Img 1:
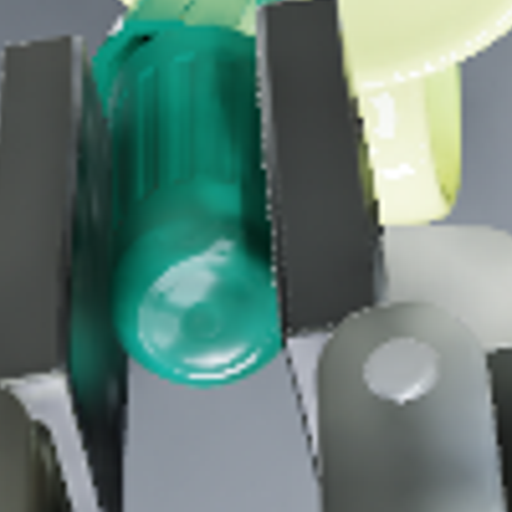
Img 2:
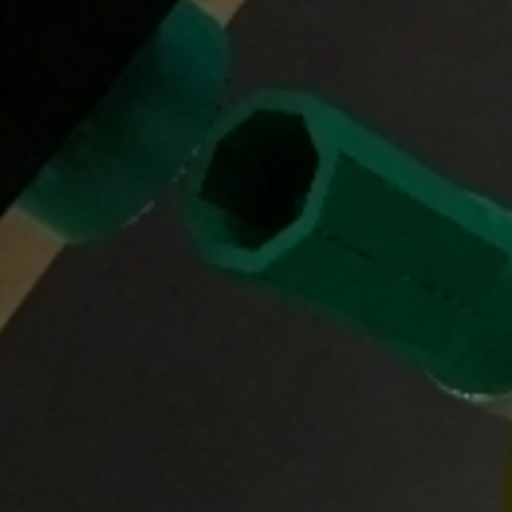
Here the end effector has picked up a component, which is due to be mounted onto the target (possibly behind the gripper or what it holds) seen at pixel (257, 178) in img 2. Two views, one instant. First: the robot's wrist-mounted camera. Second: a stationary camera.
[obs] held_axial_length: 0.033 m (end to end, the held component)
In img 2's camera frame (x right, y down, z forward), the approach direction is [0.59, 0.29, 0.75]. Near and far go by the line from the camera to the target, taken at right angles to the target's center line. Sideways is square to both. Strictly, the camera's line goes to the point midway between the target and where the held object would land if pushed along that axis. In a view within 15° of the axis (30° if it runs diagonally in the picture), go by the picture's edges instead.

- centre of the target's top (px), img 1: (157, 81)
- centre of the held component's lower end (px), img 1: (205, 108)
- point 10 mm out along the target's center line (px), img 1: (136, 117)
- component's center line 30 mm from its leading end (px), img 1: (205, 295)
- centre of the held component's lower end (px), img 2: (131, 127)
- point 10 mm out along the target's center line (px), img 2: (151, 122)
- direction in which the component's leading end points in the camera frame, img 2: [0.64, 0.47, 0.61]
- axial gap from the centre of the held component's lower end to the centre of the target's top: 6.6 mm
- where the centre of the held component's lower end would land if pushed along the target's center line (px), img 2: (199, 163)
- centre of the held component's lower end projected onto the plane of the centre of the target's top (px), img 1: (216, 85)

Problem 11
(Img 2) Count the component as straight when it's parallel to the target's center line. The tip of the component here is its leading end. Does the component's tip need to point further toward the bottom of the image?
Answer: No

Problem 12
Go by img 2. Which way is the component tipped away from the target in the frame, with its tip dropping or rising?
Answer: dropping

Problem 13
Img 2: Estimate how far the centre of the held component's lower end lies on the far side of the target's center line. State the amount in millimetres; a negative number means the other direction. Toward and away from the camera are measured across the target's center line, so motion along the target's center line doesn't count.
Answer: 5.6

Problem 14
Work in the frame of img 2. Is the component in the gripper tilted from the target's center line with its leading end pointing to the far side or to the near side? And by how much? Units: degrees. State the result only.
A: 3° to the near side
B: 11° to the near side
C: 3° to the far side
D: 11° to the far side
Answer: B

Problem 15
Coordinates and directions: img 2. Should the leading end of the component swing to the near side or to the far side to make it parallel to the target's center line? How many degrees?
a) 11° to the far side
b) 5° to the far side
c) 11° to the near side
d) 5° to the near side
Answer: a
